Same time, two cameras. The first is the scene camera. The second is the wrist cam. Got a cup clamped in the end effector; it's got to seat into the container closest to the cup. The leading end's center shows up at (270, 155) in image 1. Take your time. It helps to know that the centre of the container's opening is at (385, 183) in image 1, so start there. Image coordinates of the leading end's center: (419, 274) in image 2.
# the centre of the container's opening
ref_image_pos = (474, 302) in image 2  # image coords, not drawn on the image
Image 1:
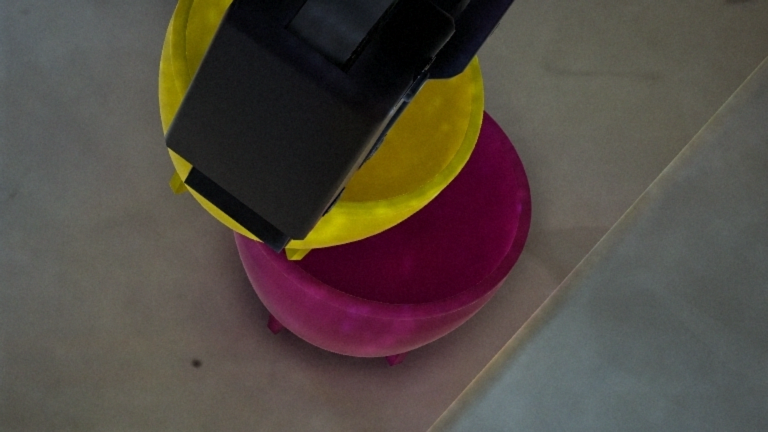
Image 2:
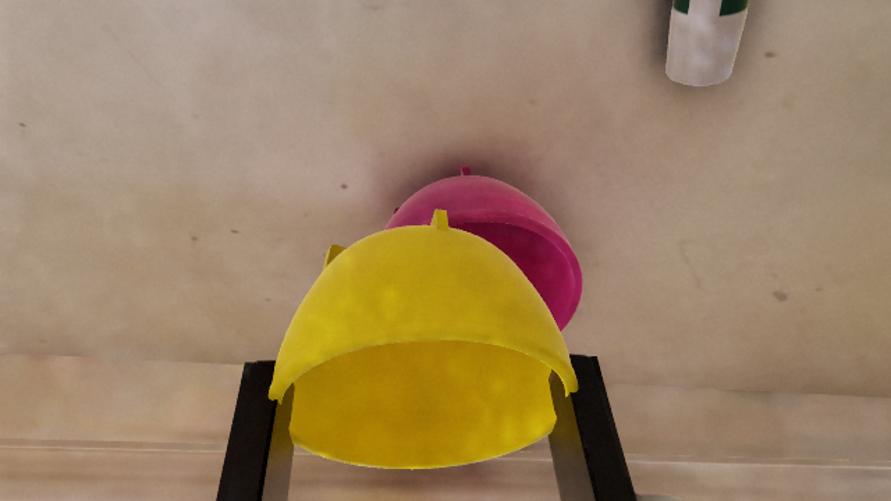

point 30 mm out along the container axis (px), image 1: (421, 93)
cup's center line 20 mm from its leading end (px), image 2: (422, 350)
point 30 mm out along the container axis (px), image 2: (489, 395)
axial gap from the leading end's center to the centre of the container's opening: 0.0099 m
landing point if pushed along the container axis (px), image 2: (418, 247)
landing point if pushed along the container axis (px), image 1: (260, 184)
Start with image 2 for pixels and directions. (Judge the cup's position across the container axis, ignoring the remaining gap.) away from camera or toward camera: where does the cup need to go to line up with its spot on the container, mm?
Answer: away from camera, 21.3 mm
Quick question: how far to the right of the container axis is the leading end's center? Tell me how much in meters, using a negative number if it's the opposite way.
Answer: -0.0128
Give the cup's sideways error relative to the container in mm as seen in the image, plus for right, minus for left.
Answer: -12.8 mm
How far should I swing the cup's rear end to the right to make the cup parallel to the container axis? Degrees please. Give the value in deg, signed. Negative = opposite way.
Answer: 1.5
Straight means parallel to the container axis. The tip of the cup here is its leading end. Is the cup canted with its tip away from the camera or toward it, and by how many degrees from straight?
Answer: Tip toward the camera, 9.5°
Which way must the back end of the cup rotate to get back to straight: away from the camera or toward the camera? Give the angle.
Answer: Toward the camera, 9.5°
